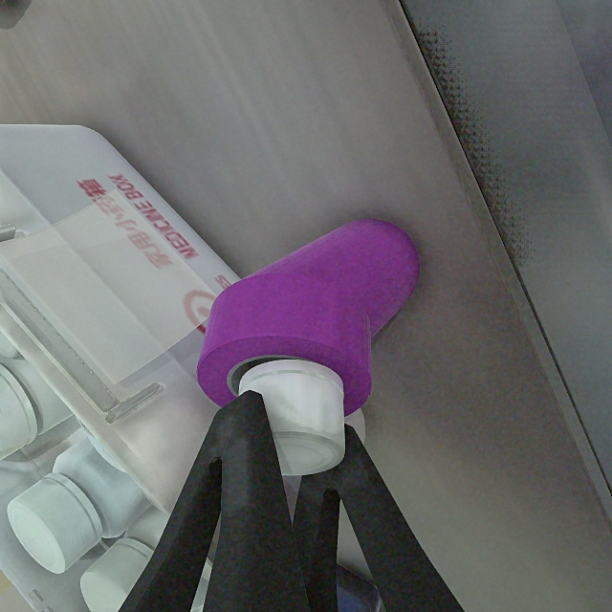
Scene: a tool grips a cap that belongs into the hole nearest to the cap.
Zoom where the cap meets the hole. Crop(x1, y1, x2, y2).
crop(170, 290, 400, 520)
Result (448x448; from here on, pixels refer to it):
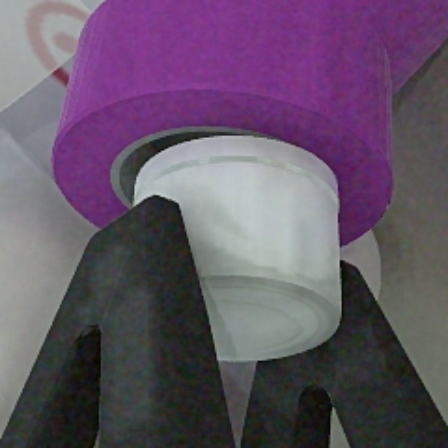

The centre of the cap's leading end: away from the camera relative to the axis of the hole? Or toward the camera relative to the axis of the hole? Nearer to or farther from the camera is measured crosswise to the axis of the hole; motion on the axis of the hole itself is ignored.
Toward

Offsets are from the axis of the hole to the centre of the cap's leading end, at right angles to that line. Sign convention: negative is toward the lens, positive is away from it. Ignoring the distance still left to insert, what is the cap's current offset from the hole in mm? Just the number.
-2

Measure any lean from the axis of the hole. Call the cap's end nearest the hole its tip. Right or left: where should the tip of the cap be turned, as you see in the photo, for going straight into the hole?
right
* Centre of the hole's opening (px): (221, 188)
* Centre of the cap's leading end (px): (236, 191)
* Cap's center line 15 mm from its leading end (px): (234, 300)
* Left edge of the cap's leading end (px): (135, 187)
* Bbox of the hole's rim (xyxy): [119, 131, 324, 237]
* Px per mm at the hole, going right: 7.6
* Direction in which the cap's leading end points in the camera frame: [0.00, -0.77, 0.64]
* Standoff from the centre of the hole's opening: 1 mm
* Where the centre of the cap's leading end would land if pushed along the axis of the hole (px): (237, 182)
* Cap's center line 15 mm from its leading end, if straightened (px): (226, 300)
